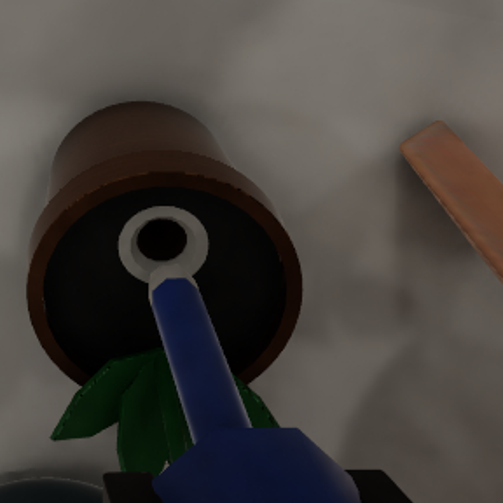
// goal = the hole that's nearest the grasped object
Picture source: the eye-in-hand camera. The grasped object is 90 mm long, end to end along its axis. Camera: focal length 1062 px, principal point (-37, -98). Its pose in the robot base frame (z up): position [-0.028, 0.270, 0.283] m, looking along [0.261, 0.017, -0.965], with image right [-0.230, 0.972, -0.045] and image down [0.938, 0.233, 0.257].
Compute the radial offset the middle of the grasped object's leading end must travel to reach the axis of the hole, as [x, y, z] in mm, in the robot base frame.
[6.2, 3.9, 0.0]
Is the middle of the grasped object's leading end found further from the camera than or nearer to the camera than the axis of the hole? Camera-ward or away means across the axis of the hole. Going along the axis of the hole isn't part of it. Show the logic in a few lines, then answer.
Leading end at (169, 280), hole at (163, 245)
Gap along the axis ≈ 24.2 mm
Pushed straight in, it lands at (154, 220)
Its miss has a component of 26.3 px nearer to the camera
Scale that way ≈ 3.63 px/mm
Offset = 26.3 / 3.63 = 7.2 mm
So: Nearer
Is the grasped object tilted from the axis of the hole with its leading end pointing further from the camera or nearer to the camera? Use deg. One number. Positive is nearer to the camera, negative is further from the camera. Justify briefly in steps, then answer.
If it were straight, the grasped object would be seen about 35° from end-on
It's seen about 34° from end-on
Its back end leans 35 - 34 = 1° nearer to the camera, so its leading end points further from the camera
So: -1
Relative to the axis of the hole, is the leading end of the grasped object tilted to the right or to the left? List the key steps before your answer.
Leading end at (169, 280)
50 mm back along its center line: (225, 442)
If it were straight, that would be at (209, 451)
The difference has a component of 17.5 px to the right
At about 5.72 px/mm, that's 17.5 / 5.72 = 3.1 mm
Its back end leans asin(3.1 / 50) = 4° that way, so its leading end points to the left
So: Left
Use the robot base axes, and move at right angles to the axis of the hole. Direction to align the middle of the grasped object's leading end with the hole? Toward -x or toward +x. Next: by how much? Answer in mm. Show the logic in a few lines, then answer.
Move to the right ≈ 0.6 mm, along [-0.47, 0.88, 0.00]
Move further from the camera ≈ 7.3 mm, along [0.88, 0.47, 0.00]
x: 0.6 × -0.47 + 7.3 × 0.88 = 6.1 mm
So: +x, 6.1 mm
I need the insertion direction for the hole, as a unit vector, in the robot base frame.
[0.00, 0.00, -1.00]
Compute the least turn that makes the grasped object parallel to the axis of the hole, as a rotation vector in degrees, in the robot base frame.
[3, 3, 0]
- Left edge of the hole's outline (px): (132, 252)
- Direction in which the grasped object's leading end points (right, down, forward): [-0.01, -0.22, 0.97]
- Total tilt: 4°
